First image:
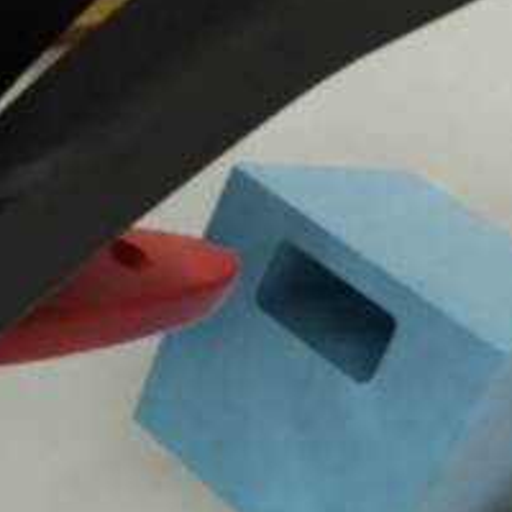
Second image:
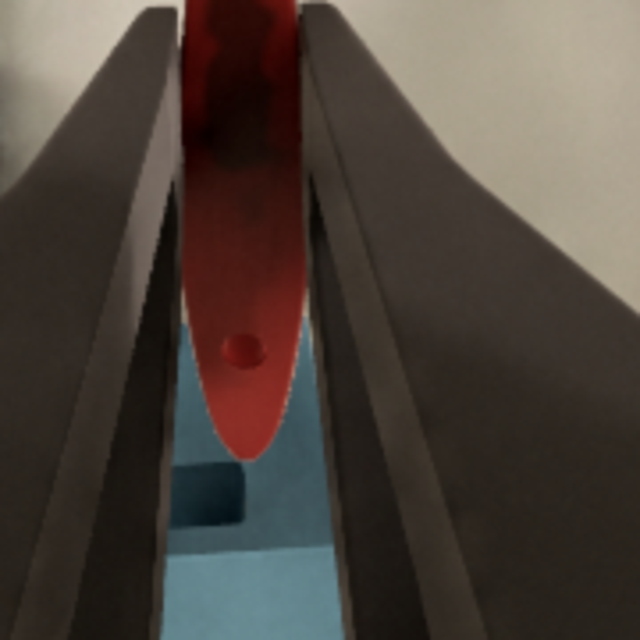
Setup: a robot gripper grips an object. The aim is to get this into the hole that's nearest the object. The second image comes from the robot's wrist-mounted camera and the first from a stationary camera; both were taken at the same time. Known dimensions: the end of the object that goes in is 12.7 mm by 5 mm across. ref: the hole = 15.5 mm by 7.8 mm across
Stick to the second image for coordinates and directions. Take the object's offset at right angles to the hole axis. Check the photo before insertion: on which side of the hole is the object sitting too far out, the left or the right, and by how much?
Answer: The right, 8.0 mm

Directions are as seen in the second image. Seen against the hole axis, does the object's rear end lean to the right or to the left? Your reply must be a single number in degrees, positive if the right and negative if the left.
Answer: 0.6
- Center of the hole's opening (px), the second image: [171, 496]
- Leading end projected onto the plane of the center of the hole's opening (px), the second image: [248, 488]
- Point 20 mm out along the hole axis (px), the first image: [181, 338]
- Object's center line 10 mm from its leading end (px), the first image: [153, 278]
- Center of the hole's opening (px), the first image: [322, 311]
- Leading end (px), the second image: [247, 444]
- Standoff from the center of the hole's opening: 5.7 mm

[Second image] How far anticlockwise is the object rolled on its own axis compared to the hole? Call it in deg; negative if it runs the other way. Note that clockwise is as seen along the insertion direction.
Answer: -7.2

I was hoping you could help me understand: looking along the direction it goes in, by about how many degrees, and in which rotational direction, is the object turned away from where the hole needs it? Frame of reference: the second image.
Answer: 7.2° clockwise
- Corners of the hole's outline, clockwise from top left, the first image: [281, 235], [401, 321], [366, 390], [251, 302]

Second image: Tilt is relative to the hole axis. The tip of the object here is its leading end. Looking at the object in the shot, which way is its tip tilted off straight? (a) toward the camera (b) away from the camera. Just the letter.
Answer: b
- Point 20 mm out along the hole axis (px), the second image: [162, 336]
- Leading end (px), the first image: [226, 274]
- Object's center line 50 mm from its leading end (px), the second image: [240, 15]
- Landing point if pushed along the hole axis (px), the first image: [263, 270]
